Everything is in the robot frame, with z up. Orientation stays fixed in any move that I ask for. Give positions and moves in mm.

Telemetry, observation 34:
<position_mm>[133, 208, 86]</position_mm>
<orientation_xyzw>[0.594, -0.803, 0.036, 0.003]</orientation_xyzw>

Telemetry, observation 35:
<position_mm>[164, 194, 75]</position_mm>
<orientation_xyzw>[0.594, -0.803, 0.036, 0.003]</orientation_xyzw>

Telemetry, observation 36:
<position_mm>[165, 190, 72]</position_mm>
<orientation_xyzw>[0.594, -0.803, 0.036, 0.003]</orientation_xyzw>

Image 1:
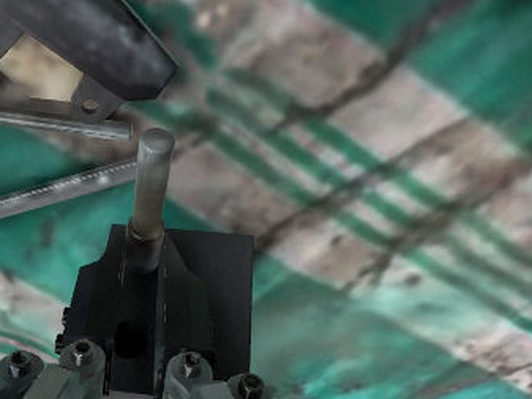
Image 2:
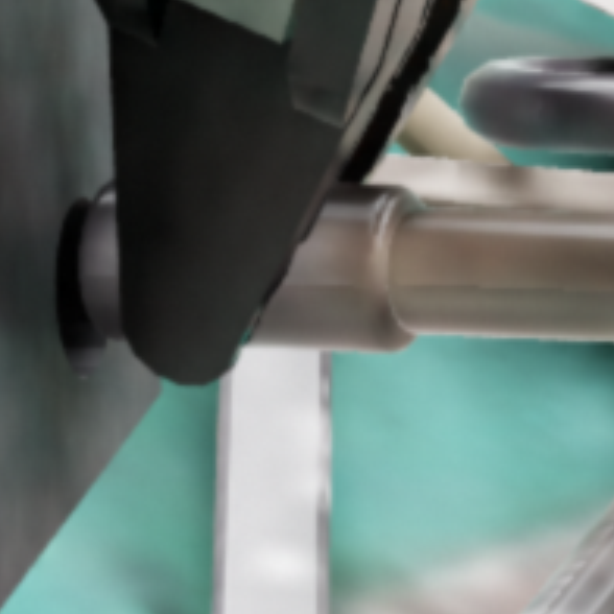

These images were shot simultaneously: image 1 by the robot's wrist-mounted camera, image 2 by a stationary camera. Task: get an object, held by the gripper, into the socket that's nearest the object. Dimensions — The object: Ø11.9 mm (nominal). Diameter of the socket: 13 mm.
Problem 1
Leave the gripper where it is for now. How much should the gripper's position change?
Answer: [0, 0, 0]
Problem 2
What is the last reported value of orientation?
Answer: [0.594, -0.803, 0.036, 0.003]
